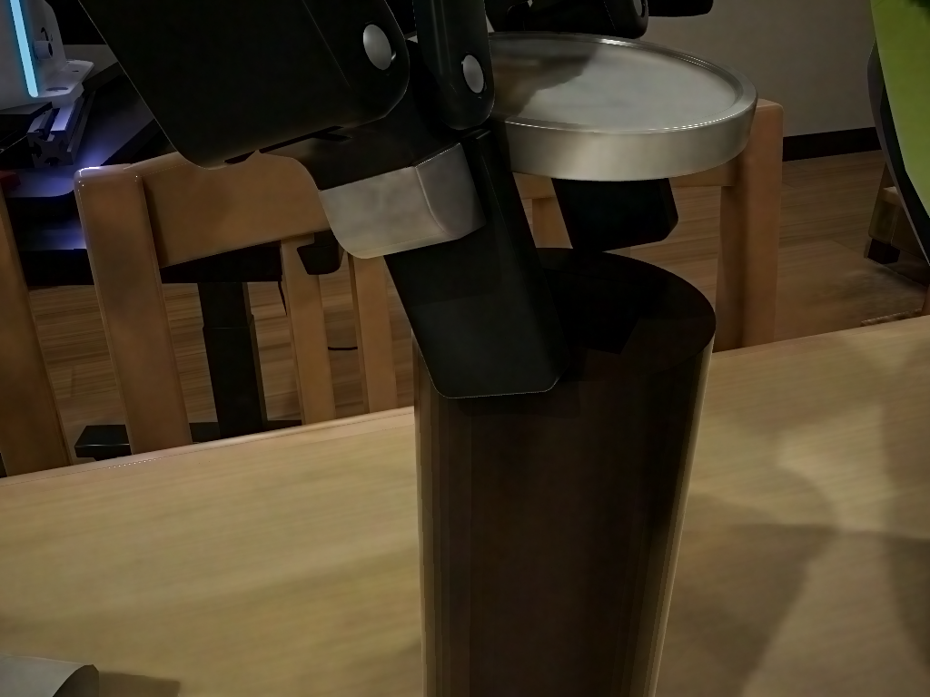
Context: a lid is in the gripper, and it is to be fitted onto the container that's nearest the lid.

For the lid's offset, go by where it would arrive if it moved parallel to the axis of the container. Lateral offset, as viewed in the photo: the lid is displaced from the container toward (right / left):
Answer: Left
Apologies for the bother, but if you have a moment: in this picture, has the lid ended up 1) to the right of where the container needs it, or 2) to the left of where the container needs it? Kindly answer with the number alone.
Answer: 2
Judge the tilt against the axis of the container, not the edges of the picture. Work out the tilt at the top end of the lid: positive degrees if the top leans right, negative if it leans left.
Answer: +3°
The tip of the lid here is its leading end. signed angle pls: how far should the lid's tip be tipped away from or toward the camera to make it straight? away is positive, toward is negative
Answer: -4°
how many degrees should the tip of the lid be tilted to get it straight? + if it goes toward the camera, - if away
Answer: +4°
